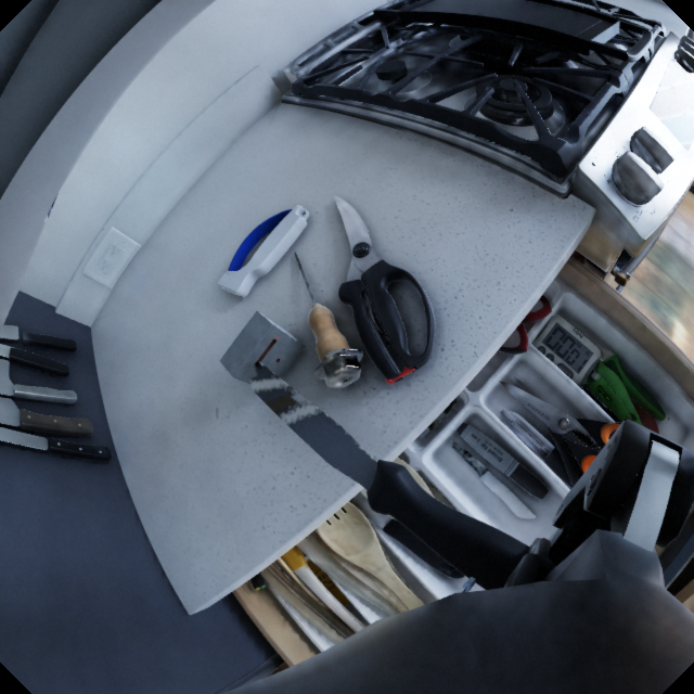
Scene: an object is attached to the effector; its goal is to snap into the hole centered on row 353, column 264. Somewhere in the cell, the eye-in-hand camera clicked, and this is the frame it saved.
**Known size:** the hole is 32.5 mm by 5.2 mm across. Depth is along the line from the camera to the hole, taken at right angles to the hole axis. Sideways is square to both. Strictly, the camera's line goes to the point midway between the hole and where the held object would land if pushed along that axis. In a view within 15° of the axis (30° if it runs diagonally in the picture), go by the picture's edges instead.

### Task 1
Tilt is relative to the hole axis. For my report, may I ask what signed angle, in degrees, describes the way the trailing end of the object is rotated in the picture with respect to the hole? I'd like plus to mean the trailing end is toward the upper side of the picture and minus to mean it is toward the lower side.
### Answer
+3°
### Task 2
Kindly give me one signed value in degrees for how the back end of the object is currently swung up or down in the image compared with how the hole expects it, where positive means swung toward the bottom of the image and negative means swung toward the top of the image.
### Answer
-3°
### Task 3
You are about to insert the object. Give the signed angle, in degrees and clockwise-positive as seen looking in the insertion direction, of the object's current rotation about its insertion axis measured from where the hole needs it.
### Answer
-25°
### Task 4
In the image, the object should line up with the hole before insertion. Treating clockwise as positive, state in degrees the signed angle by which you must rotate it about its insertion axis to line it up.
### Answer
+25°
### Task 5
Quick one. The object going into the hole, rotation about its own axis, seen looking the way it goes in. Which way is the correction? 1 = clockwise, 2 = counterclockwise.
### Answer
1
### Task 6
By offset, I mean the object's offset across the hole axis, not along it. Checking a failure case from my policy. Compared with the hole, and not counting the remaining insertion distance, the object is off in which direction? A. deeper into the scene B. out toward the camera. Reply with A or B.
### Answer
B
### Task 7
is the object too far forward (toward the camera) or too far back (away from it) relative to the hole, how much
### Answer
too far forward, 3.8 mm
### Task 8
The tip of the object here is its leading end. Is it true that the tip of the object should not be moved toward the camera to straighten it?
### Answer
No
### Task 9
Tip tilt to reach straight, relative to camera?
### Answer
13° toward the camera.
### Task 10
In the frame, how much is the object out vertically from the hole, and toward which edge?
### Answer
19.9 mm, toward the bottom edge
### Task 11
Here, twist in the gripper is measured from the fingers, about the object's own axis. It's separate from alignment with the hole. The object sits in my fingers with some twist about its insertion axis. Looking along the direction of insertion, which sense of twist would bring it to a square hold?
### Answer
Clockwise
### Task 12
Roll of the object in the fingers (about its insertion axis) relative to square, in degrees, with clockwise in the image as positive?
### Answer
-23°
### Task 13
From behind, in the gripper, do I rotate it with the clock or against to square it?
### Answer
with
